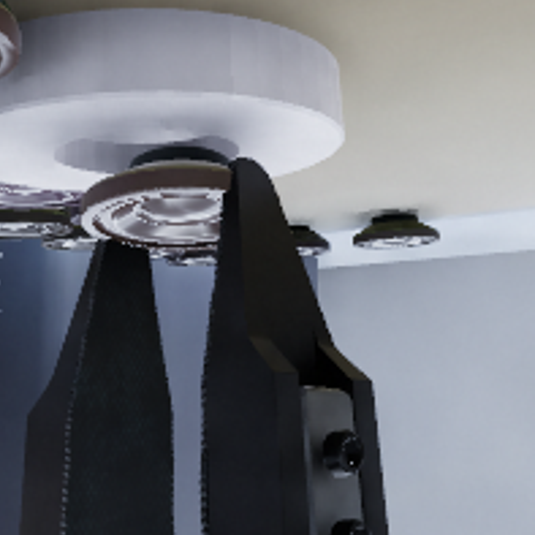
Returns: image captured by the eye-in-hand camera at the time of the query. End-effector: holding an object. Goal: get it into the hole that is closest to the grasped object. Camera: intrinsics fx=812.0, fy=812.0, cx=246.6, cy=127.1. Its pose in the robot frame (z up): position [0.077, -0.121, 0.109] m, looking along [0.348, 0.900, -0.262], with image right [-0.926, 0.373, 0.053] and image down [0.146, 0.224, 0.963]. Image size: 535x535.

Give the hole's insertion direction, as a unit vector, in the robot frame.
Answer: [0.00, 0.00, -1.00]
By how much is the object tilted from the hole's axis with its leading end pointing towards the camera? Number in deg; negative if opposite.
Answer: -9
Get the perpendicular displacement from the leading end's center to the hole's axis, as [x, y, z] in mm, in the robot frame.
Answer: [7.7, 2.5, 0.0]
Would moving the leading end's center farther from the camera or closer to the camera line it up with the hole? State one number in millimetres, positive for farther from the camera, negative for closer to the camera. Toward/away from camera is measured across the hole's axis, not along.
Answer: +5.8
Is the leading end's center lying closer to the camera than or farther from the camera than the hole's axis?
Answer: closer
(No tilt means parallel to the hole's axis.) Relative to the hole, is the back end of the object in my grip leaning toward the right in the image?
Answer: No
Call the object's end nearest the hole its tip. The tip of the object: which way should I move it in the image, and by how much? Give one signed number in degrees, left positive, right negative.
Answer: 2°
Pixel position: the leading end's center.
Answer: (180, 164)
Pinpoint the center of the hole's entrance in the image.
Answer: (147, 155)
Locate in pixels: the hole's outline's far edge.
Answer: (149, 174)
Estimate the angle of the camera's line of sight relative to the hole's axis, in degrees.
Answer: 76°
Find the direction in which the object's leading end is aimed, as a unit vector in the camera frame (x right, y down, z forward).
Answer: [-0.04, -0.91, 0.42]
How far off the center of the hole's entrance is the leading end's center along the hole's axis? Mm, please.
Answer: 3.2 mm
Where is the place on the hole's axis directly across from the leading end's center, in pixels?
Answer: (148, 172)
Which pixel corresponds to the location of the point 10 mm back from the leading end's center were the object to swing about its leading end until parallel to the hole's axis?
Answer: (182, 222)
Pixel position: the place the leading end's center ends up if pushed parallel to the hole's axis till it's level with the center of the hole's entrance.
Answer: (180, 146)
